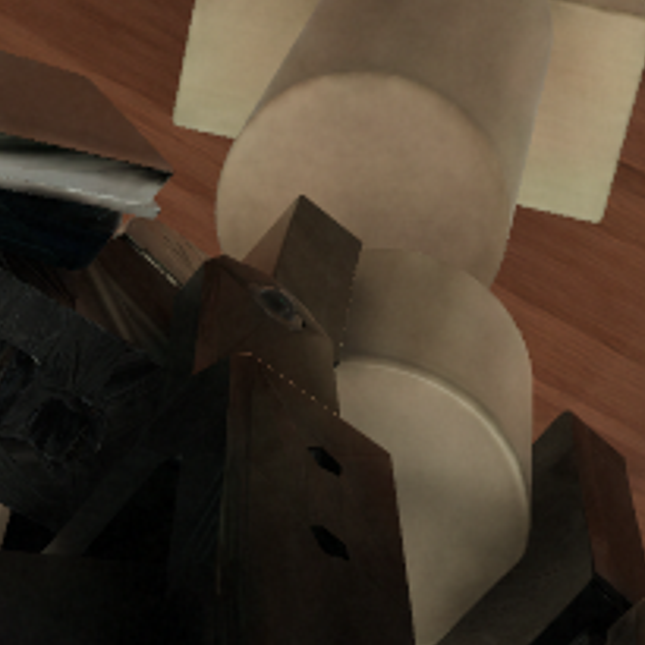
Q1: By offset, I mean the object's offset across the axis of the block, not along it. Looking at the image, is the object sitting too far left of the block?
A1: No
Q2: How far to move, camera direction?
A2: 12.0 mm toward the camera.
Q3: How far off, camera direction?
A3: 12.0 mm too far from the camera.
